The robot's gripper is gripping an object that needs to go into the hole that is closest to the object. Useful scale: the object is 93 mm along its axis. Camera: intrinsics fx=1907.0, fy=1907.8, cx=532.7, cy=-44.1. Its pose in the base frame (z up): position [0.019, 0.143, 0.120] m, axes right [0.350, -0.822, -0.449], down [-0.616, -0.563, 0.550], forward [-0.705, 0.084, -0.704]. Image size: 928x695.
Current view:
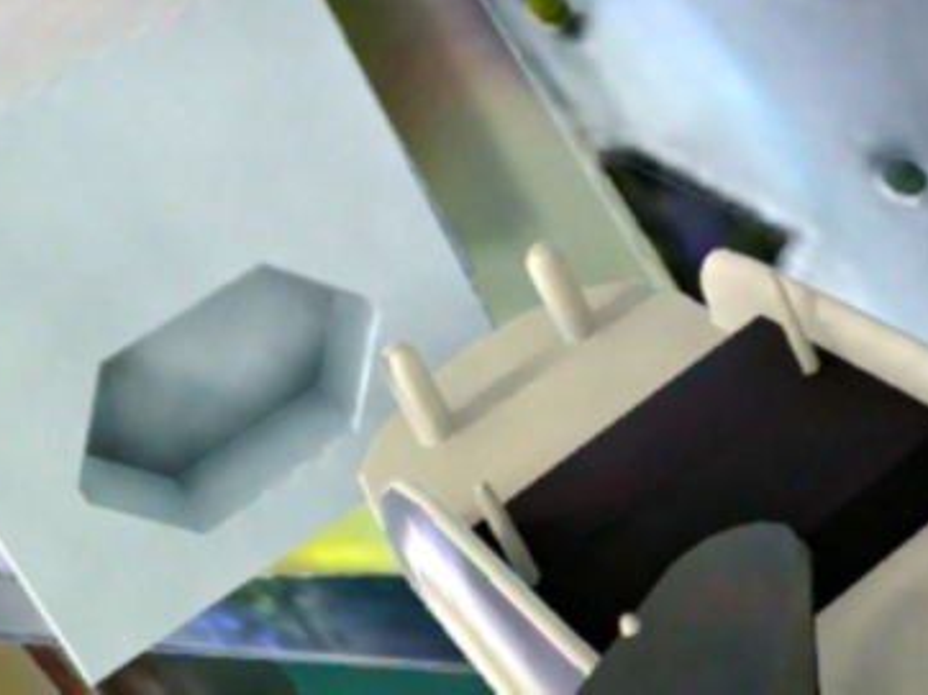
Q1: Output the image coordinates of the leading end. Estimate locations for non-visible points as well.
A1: (470, 357)
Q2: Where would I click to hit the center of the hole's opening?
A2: (232, 398)
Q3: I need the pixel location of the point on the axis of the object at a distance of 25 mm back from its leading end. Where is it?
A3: (620, 473)
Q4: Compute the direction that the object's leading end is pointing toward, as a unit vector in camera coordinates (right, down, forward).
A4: [-0.44, -0.13, 0.89]
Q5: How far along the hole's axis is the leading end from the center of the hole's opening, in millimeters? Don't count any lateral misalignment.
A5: 17.3 mm
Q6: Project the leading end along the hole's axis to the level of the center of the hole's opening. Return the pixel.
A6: (399, 289)
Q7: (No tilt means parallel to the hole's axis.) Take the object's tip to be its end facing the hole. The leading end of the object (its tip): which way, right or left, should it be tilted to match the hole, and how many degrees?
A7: Right, 3°
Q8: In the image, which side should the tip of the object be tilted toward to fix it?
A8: Right
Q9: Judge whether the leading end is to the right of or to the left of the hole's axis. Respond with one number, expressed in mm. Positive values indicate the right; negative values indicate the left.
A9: 15.2
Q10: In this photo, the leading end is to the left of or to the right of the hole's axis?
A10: right
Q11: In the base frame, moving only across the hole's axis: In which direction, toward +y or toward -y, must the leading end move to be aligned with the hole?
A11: +y
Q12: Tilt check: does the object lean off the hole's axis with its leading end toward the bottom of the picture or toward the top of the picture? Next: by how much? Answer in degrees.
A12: 1° down
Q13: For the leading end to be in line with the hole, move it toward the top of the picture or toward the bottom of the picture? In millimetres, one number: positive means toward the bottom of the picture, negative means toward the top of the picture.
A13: 7.7
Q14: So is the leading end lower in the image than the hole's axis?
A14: no
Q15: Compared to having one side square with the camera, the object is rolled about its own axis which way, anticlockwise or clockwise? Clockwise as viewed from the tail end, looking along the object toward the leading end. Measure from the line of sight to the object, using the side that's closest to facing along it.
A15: clockwise
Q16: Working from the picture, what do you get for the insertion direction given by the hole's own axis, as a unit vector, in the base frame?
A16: [-0.68, 0.49, -0.54]
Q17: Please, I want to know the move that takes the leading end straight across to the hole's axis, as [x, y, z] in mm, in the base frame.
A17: [-6.9, 6.3, 14.2]
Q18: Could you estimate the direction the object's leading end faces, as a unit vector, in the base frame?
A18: [-0.70, 0.51, -0.50]
